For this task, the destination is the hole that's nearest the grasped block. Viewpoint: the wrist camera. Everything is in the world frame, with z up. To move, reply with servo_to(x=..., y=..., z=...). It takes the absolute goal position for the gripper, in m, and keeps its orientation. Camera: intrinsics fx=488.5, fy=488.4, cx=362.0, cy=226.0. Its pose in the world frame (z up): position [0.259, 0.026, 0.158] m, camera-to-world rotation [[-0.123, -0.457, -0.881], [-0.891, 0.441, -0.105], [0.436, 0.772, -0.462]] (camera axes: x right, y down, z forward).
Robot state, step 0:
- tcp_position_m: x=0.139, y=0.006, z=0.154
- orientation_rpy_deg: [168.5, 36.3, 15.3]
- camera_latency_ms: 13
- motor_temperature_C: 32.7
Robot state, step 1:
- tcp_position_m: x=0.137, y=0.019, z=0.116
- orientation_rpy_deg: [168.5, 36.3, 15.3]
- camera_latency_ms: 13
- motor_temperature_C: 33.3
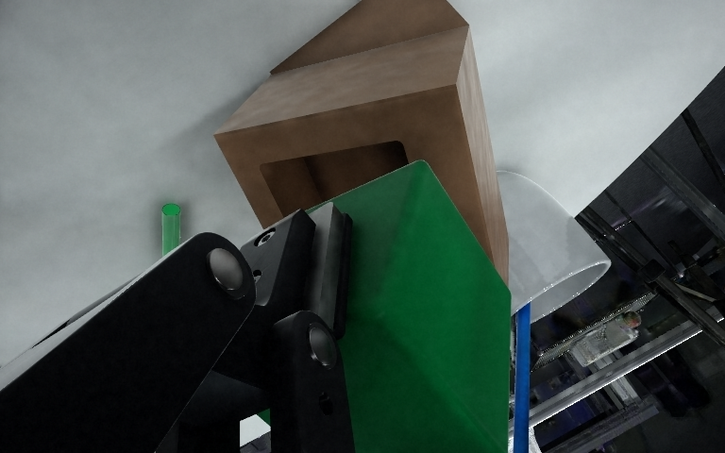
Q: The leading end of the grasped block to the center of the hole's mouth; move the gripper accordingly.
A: servo_to(x=0.119, y=0.022, z=0.088)
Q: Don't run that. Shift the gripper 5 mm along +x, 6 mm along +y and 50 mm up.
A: servo_to(x=0.142, y=0.025, z=0.166)
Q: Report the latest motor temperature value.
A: 33.3 C
